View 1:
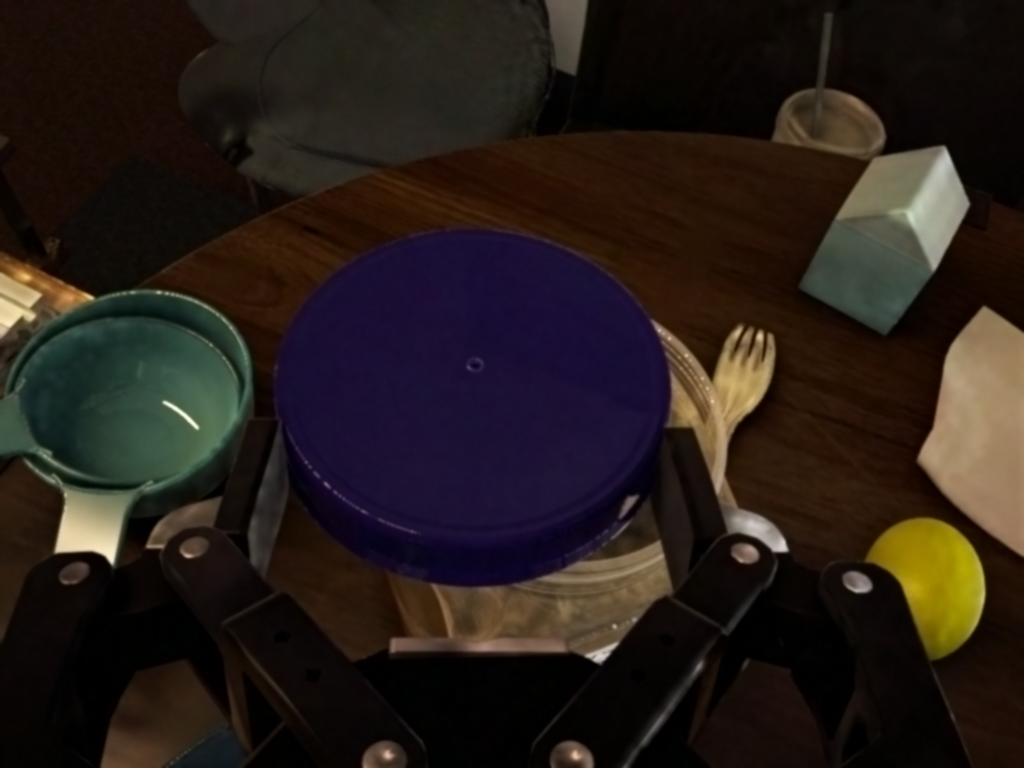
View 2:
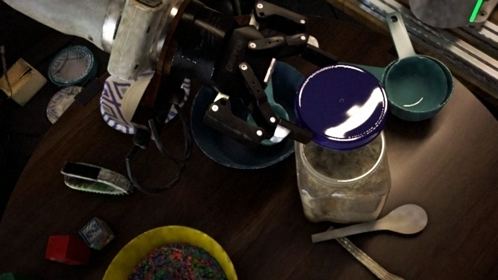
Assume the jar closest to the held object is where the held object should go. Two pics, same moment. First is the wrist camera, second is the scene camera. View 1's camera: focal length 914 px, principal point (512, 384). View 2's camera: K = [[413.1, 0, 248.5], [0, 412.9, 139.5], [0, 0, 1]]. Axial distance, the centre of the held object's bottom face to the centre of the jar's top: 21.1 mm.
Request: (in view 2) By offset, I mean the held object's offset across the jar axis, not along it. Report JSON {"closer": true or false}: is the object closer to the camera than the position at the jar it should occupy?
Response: {"closer": false}
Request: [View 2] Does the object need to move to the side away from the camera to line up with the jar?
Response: No
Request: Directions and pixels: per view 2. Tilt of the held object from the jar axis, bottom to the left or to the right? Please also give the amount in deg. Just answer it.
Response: left, 5 degrees
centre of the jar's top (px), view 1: (568, 418)
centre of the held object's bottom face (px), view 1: (474, 406)
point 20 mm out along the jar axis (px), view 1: (579, 380)
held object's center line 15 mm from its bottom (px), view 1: (475, 369)
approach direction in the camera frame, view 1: [-0.08, 0.51, 0.85]
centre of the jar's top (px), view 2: (341, 142)
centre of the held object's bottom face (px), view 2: (339, 109)
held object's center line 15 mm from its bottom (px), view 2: (341, 101)
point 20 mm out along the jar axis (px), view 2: (341, 134)
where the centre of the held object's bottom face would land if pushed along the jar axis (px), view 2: (339, 118)
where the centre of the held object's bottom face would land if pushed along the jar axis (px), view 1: (470, 446)
